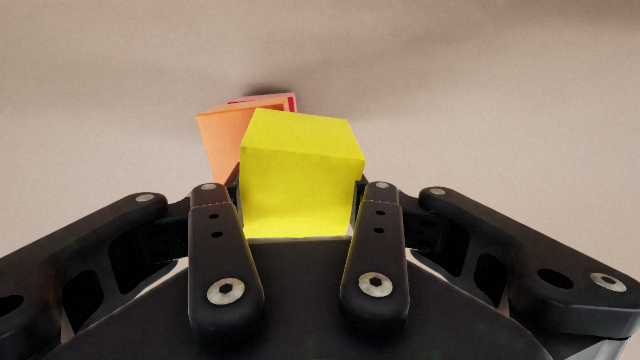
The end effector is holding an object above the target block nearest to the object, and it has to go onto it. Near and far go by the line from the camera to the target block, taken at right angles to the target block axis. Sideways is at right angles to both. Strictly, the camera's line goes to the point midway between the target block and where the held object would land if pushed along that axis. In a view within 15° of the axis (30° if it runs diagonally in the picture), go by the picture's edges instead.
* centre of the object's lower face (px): (297, 154)
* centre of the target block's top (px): (248, 151)
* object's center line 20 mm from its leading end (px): (297, 171)
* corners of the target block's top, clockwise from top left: (194, 114), (283, 102), (297, 184), (217, 195)
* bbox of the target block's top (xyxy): [194, 102, 297, 195]
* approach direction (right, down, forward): [-0.07, -0.37, 0.93]
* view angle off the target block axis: 18.7 degrees
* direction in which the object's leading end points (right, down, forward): [-0.07, -0.52, 0.85]
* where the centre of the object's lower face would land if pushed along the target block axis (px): (297, 151)
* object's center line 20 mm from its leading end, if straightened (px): (297, 165)
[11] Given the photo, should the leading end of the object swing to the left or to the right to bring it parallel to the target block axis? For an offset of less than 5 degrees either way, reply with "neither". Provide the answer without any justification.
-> neither
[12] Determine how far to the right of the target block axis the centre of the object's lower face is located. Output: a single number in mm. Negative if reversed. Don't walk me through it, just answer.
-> 27
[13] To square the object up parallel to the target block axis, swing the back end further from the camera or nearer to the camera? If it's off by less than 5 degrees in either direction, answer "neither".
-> nearer
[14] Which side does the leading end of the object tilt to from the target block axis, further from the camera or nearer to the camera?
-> nearer
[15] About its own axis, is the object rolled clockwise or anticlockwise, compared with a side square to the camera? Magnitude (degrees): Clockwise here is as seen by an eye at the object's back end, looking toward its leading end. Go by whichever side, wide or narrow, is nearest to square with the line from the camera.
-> 7.1 degrees clockwise
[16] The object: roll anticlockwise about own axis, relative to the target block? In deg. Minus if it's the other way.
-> -15.4
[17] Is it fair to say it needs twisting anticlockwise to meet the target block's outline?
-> Yes
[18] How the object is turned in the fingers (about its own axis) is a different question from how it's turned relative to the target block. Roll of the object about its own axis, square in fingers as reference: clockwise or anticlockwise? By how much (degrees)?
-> 6.7 degrees clockwise
